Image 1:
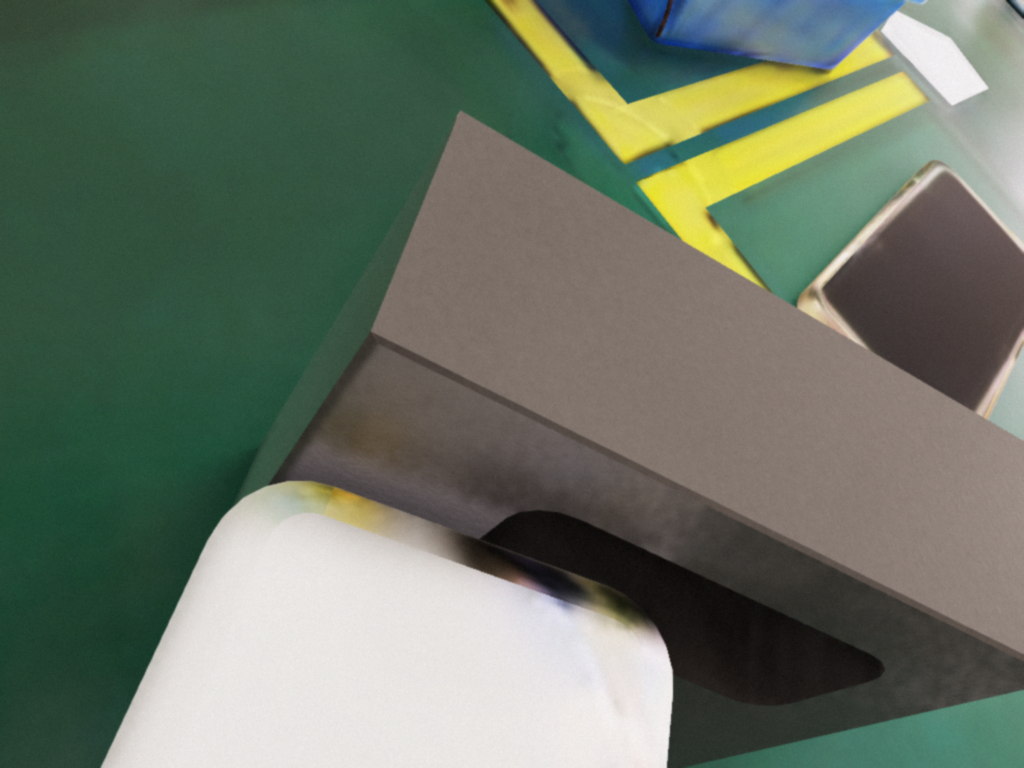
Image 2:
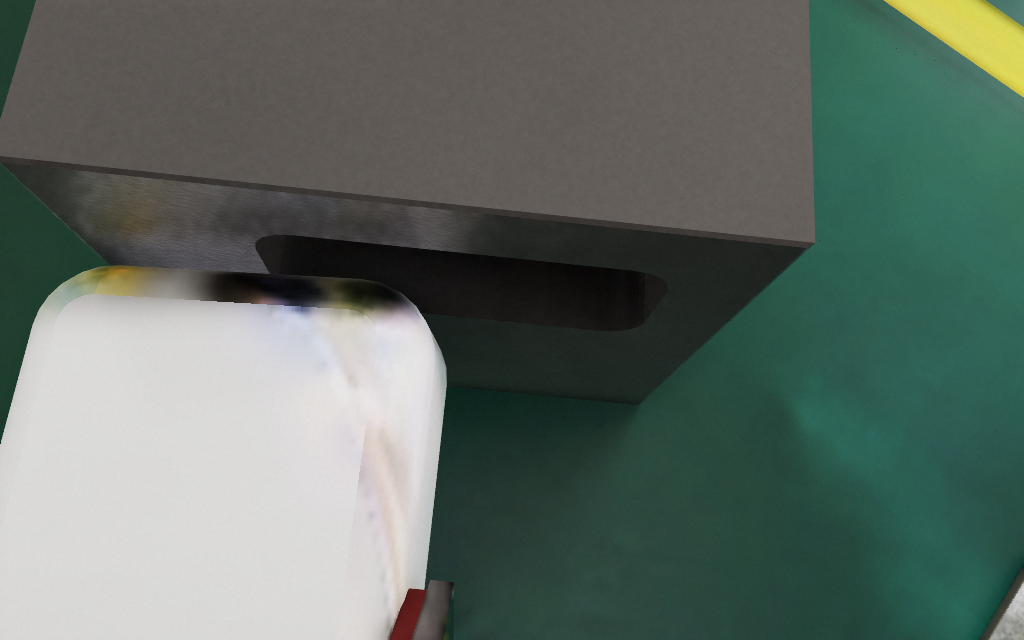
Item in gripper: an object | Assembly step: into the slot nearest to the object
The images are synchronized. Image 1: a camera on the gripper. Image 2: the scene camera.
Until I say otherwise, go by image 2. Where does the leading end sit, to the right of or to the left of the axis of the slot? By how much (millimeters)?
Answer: 32.7 mm left

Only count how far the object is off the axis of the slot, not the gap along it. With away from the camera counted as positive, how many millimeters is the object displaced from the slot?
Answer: 9.9 mm

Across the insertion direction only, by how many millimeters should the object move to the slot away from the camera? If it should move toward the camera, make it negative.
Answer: -9.9 mm

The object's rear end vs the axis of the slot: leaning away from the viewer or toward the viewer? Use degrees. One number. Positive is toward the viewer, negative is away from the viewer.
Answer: 0

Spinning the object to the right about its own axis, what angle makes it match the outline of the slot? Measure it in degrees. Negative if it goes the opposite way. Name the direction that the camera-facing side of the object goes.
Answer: 8

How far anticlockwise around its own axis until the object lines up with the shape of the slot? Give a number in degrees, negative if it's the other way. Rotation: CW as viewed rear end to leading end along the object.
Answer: -8
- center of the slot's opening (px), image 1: (664, 621)
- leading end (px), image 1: (451, 563)
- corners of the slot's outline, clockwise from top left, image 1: (434, 573), (533, 497), (907, 671), (760, 711)
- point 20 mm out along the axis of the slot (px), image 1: (651, 756)
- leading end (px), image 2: (262, 292)
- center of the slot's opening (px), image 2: (462, 288)
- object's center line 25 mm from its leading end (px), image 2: (235, 438)
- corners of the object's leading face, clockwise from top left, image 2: (80, 256), (396, 274), (422, 323), (153, 307)
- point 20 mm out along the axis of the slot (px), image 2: (450, 406)
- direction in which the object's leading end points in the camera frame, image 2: [0.08, -0.95, 0.30]
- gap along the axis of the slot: 2.6 mm
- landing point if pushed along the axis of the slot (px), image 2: (265, 278)
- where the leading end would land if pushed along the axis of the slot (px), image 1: (455, 548)
